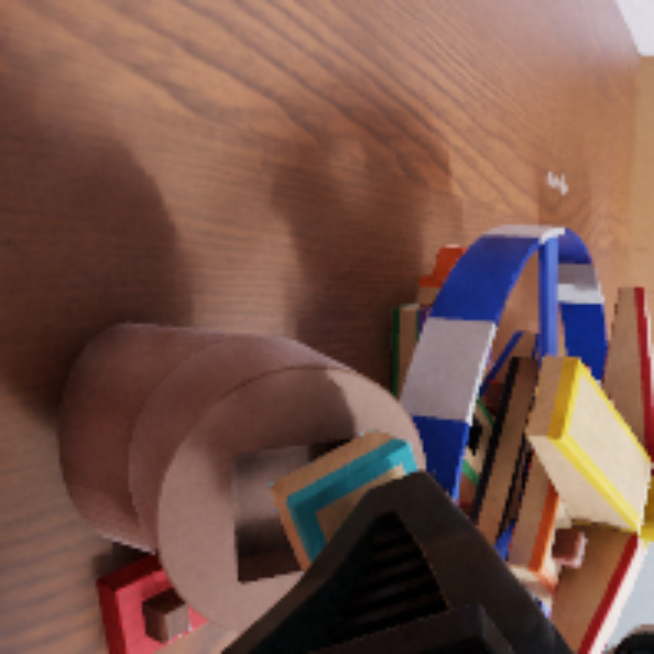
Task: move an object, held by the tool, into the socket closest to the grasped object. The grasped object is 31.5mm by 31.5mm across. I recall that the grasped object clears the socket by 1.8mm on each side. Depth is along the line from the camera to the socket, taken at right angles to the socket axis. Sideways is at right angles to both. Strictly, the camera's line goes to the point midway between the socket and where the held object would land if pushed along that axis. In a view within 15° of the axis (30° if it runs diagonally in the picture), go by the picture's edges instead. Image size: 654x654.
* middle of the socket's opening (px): (300, 510)
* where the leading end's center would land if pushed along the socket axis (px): (328, 496)

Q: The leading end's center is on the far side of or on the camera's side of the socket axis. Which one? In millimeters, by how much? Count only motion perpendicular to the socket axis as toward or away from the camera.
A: 3.1 mm to the far side
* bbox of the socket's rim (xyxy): [230, 436, 363, 584]
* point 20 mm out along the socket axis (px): (333, 544)
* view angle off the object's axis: 34°
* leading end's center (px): (342, 509)
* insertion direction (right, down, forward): [-0.51, -0.28, 0.81]
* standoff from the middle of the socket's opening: 8.2 mm
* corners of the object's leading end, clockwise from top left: (264, 484), (376, 425), (409, 530), (309, 590)

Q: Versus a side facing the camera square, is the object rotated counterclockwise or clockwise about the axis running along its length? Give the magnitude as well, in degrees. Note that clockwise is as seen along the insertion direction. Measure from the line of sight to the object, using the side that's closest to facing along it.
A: 32° clockwise
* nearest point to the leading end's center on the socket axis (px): (313, 524)

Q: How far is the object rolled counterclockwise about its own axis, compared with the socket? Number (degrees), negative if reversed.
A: 18

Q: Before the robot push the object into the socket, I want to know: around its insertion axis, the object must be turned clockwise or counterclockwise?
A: Clockwise
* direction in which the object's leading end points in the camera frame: [-0.55, -0.20, 0.81]
